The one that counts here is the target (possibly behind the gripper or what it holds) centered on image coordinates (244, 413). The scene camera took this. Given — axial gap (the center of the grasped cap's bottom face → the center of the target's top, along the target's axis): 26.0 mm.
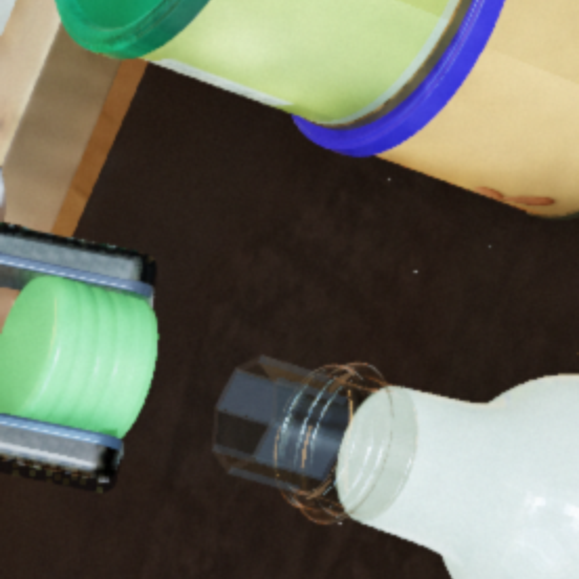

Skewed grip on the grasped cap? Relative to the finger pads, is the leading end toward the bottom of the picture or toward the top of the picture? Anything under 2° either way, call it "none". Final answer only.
none
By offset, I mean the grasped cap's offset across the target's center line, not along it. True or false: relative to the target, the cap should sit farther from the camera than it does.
True
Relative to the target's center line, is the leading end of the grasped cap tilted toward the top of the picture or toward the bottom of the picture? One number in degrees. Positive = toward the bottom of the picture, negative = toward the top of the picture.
-2
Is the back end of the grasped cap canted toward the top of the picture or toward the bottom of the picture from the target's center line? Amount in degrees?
Down, 2°
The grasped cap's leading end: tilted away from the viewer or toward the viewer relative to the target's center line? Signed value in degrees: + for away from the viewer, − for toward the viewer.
-6
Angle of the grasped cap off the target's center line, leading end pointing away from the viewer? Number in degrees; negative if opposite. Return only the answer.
-6
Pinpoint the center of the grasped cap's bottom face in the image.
(122, 372)
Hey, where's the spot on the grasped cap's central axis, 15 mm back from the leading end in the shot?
(38, 350)
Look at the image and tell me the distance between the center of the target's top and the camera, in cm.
53.9 cm
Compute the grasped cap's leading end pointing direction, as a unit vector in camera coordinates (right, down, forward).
[0.83, 0.27, 0.48]
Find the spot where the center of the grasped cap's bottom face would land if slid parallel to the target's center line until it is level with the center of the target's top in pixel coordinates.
(255, 412)
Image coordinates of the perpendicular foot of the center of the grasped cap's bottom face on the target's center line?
(112, 374)
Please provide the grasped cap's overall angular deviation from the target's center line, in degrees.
6°
